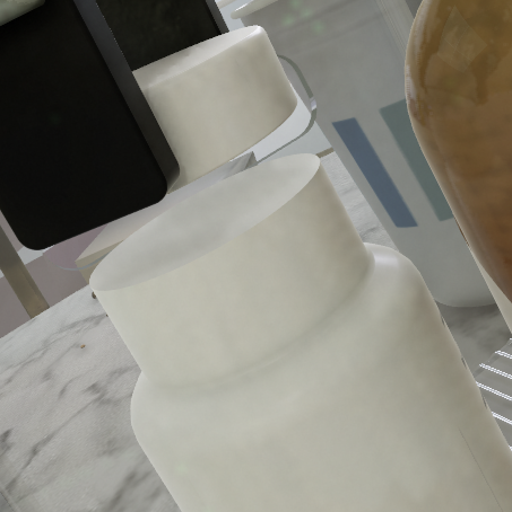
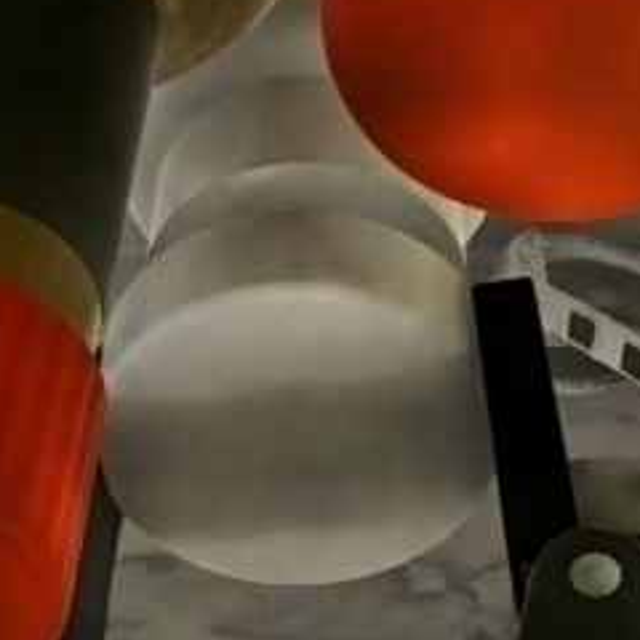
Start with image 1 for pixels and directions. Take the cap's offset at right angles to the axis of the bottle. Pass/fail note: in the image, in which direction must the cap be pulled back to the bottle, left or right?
Right

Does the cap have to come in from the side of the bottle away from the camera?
Yes

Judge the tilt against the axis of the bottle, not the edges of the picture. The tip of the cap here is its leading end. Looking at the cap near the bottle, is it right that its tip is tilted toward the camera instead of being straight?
No

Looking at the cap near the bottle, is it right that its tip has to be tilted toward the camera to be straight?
Yes

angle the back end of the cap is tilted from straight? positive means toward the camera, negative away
+2°

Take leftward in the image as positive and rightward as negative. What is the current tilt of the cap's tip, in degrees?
3°

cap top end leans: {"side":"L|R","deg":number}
{"side":"R","deg":3}
